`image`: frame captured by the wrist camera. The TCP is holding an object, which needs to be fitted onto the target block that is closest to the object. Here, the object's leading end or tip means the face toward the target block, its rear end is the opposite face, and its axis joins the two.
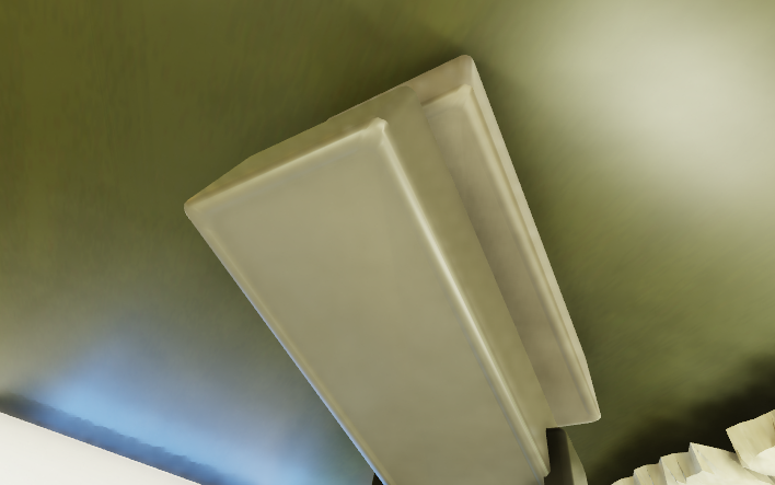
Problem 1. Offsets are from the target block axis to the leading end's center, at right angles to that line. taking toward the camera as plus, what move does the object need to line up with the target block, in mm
-1 mm
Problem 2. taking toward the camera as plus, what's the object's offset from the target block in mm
+1 mm
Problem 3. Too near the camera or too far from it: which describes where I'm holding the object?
Too near the camera.
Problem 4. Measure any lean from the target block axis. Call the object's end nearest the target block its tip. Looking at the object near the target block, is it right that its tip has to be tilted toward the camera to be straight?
Yes
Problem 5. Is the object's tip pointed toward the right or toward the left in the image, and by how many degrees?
Toward the right, 3°
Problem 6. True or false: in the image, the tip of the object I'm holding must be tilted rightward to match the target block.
False
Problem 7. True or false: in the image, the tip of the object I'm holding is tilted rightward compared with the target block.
True
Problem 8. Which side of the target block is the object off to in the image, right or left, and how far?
Left, 13 mm
